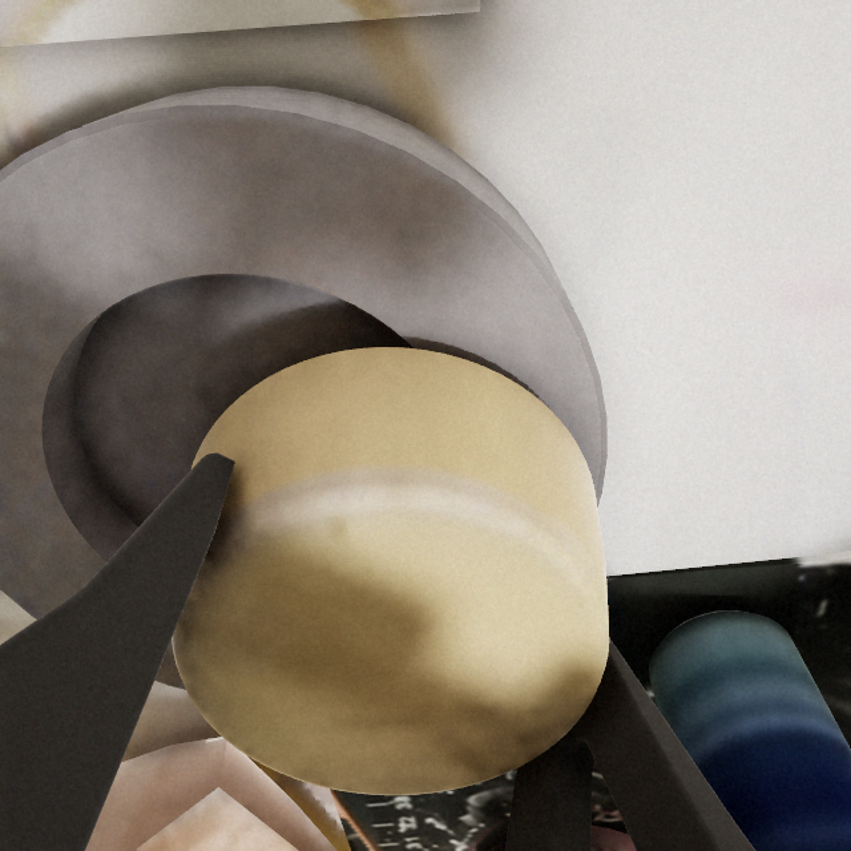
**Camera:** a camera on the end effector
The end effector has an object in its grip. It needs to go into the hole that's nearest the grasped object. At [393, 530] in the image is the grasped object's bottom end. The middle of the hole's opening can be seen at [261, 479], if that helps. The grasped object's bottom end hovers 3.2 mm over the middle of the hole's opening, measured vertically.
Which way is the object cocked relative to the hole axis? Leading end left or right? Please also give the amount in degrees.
left, 1 deg
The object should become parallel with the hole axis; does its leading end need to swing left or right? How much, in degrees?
right, 1 deg
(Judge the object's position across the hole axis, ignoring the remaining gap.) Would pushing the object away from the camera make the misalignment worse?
Yes
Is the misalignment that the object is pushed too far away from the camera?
Yes
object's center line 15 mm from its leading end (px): [392, 597]
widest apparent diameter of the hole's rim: 438 px
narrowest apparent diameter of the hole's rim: 347 px
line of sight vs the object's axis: 39 deg
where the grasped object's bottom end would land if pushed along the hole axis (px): [394, 518]
